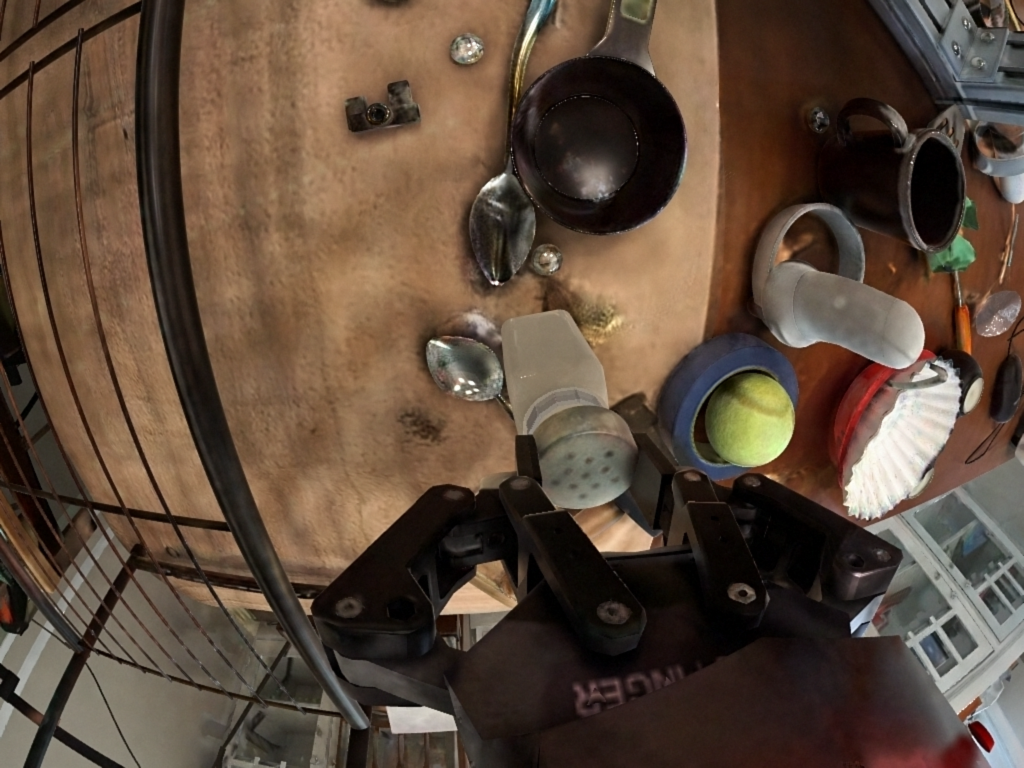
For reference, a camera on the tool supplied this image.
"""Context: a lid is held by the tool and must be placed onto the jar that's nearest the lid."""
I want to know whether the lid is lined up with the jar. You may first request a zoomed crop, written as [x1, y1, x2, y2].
[480, 380, 640, 540]
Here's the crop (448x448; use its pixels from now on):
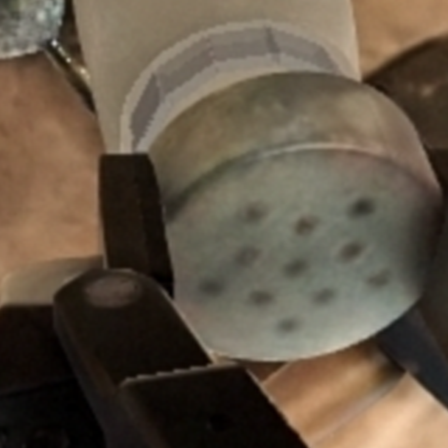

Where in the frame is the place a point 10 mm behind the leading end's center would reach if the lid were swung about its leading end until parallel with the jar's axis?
x=293, y=228

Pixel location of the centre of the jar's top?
x=254, y=159

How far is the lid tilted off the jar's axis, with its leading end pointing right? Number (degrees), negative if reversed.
3

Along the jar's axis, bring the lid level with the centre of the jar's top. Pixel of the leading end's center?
x=264, y=145

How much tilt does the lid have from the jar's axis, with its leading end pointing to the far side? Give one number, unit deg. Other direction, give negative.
-4

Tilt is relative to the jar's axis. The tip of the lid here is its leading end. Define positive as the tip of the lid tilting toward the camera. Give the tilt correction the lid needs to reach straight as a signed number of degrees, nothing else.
-4

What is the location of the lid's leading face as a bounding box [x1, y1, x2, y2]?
[131, 66, 420, 289]

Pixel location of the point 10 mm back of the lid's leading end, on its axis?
x=290, y=233

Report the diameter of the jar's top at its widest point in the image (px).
238

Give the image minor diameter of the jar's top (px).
192

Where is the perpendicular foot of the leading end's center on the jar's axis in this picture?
x=267, y=200

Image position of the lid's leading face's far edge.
x=311, y=282

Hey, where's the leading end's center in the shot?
x=278, y=185

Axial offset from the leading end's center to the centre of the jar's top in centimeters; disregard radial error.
1.03 cm

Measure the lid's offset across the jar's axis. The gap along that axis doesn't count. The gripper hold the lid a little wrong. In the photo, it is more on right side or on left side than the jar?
Right side

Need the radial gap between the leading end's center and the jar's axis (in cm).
0.27

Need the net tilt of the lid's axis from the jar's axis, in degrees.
5
